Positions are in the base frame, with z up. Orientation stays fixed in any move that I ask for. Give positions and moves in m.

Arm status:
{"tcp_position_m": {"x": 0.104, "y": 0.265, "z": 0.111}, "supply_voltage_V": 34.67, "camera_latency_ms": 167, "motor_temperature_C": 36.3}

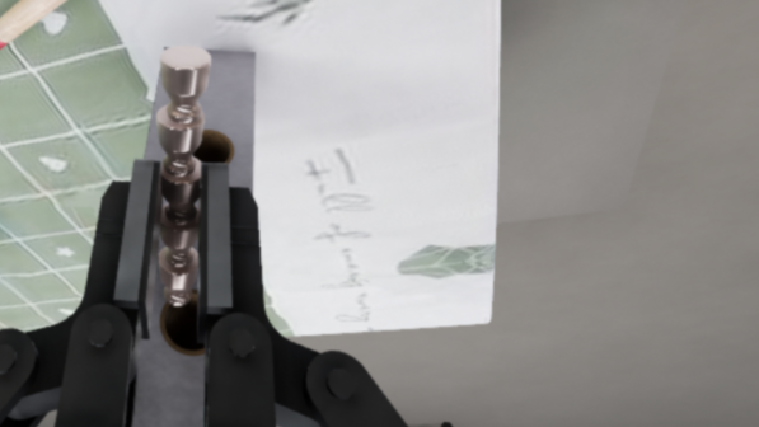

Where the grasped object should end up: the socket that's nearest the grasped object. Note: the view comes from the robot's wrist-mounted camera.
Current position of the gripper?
{"x": 0.104, "y": 0.265, "z": 0.111}
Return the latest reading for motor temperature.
36.3 C
